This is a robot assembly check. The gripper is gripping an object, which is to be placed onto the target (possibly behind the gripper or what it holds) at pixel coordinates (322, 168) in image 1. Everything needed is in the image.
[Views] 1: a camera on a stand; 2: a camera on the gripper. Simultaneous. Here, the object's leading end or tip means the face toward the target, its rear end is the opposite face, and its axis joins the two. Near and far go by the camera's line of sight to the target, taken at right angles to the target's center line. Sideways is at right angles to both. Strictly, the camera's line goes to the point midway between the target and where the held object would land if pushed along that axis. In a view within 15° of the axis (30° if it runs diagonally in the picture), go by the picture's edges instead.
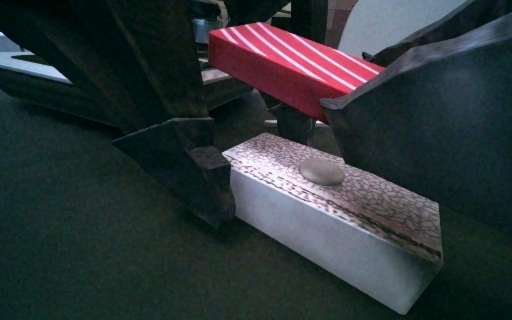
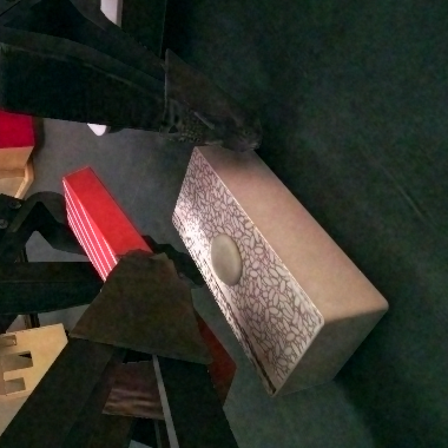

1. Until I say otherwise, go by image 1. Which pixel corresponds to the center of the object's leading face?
[329, 101]

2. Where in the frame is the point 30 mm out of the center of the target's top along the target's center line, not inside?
[346, 76]

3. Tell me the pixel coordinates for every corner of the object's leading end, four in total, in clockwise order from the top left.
[206, 64], [255, 49], [479, 145], [478, 203]

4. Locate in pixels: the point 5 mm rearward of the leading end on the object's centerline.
[336, 84]

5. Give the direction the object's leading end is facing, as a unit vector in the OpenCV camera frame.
[-0.14, 0.71, 0.69]

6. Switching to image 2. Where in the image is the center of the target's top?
[222, 260]

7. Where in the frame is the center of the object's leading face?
[148, 271]

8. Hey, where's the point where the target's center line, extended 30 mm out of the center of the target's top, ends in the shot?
[130, 275]

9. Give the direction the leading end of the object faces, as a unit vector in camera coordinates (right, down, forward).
[0.87, -0.34, 0.35]

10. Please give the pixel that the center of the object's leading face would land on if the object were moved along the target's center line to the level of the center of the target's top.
[216, 259]

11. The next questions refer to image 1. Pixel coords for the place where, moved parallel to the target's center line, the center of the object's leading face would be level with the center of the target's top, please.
[313, 168]

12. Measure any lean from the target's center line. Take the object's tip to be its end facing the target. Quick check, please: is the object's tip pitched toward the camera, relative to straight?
No

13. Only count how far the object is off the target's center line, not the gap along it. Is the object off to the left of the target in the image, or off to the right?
It's off to the left.

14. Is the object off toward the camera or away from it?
toward

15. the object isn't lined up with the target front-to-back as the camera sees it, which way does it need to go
back, away from the camera

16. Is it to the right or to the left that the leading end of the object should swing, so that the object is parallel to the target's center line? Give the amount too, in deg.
8° right

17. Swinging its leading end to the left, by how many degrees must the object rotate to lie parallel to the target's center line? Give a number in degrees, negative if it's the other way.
-8

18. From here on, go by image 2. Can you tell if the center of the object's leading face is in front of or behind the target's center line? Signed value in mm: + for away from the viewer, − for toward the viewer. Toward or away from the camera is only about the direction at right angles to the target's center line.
3.4

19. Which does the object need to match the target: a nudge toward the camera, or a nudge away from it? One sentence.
It needs a nudge toward the camera.
